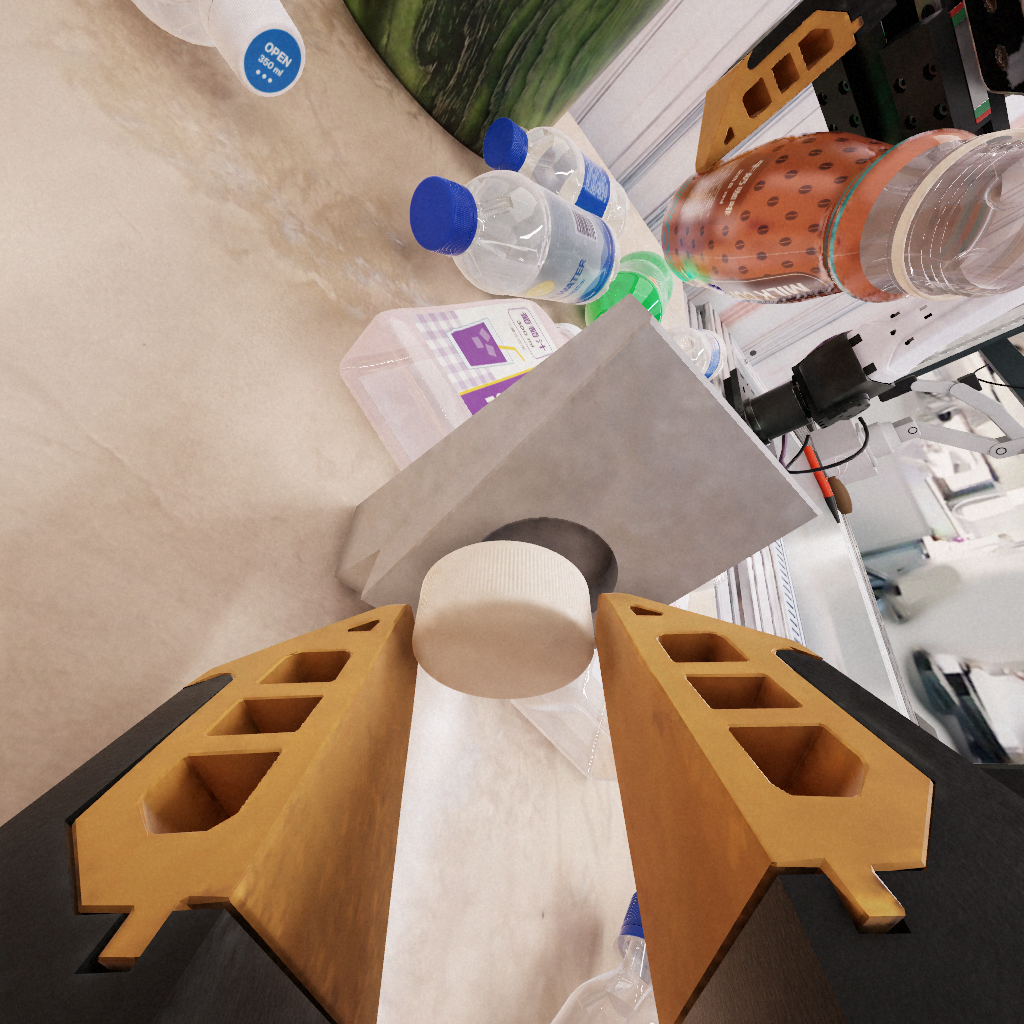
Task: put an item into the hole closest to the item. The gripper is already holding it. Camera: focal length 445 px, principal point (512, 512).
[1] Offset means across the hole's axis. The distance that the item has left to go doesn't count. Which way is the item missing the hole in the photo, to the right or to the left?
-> It's missing it to the left.
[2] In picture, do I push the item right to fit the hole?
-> Yes
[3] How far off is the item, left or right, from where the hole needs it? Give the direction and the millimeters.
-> 8.4 mm left
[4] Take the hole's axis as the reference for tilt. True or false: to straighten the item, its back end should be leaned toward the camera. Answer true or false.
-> true
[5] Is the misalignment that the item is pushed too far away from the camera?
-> No
